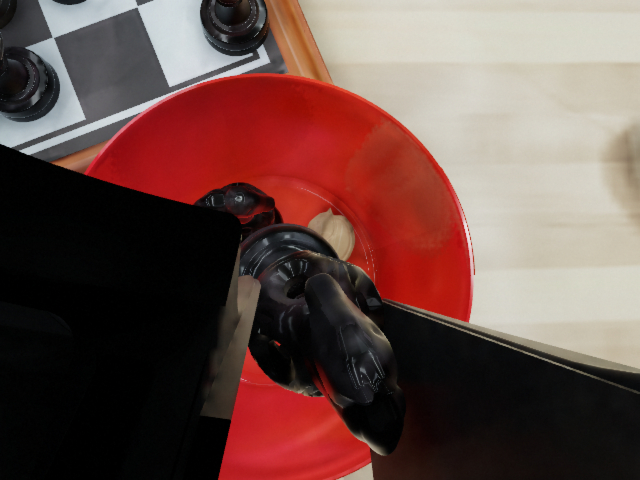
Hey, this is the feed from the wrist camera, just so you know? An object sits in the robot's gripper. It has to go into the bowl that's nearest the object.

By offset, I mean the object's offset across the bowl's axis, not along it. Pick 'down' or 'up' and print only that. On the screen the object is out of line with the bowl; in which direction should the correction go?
up
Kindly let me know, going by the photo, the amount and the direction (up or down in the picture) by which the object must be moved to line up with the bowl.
Up, 2.3 mm
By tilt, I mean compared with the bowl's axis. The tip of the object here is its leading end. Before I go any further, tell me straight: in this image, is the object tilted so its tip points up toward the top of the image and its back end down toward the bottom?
Yes
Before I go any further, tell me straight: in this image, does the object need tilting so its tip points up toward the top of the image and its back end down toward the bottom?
No
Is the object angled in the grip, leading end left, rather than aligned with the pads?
yes
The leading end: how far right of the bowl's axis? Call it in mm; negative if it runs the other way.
5.7
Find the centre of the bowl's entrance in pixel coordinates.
(267, 274)
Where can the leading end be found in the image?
(285, 280)
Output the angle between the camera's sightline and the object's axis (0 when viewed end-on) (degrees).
11.1°
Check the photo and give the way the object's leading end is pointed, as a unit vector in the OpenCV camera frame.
[-0.17, -0.08, 0.98]
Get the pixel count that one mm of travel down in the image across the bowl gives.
3.1
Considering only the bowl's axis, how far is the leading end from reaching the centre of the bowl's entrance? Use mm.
Can't tell exactly from nearly end-on: roughly 27 to 45 mm. A side view would help.
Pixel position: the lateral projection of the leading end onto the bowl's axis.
(264, 272)
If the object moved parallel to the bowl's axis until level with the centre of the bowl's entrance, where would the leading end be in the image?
(285, 281)
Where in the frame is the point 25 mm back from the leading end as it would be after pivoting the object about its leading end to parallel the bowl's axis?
(285, 279)
